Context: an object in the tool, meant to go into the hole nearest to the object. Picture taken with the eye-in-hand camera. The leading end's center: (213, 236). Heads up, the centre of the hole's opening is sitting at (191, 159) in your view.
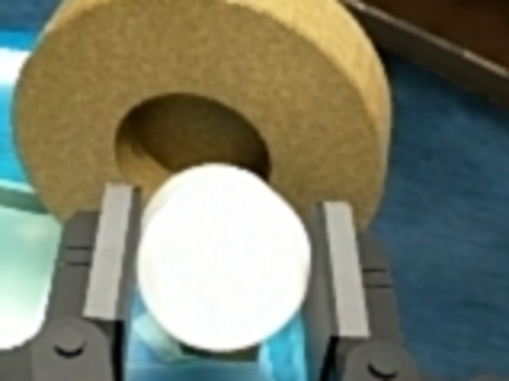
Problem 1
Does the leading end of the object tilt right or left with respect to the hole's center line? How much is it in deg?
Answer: left, 9°

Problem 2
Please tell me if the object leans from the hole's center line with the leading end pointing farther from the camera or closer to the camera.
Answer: farther

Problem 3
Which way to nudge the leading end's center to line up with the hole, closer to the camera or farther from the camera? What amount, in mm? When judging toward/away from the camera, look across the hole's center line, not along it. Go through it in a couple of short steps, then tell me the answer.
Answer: Leading end at (213, 236), hole at (191, 159)
Gap along the axis ≈ 30.8 mm
Pushed straight in, it lands at (239, 147)
Its miss has a component of 26.6 px closer to the camera
Scale that way ≈ 3.27 px/mm
Offset = 26.6 / 3.27 = 8.1 mm
=> farther, 8.1 mm

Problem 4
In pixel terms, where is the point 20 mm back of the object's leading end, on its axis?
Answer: (223, 264)

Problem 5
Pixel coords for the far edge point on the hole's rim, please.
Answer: (174, 214)

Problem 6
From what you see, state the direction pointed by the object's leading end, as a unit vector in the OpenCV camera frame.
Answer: [-0.10, -0.30, 0.95]

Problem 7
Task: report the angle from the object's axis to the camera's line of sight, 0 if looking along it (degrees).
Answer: 17°

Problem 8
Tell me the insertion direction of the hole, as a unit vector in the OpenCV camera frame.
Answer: [0.19, -0.69, 0.69]

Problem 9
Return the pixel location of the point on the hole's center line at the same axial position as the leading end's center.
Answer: (160, 247)
